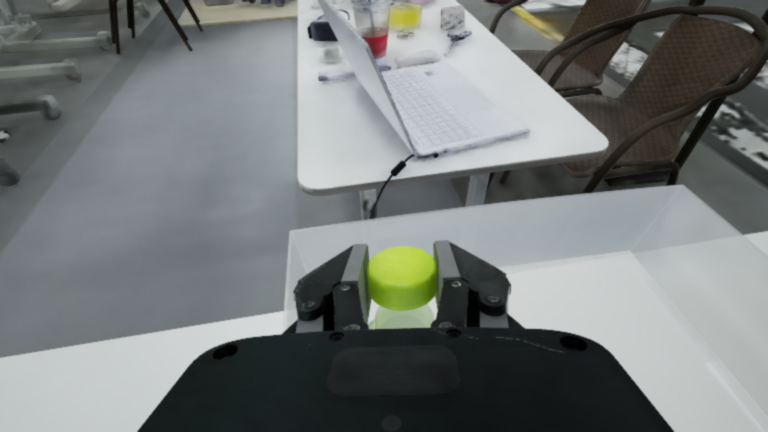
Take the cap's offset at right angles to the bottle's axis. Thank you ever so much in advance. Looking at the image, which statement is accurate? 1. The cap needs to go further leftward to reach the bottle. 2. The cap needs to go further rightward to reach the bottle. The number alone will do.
2

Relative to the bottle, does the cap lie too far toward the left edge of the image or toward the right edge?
It lies too far toward the left edge.

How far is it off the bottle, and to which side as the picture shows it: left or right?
1.3 mm to the left

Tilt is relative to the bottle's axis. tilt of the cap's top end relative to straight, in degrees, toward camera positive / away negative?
-15°

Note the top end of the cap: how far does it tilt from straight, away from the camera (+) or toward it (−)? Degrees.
15°

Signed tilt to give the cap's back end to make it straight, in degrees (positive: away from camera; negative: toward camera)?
-15°

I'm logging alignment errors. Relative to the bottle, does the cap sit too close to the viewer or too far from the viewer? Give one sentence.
It sits too far from the viewer.

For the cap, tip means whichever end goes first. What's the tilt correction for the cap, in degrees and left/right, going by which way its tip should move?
4° left

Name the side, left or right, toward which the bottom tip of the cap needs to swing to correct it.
left
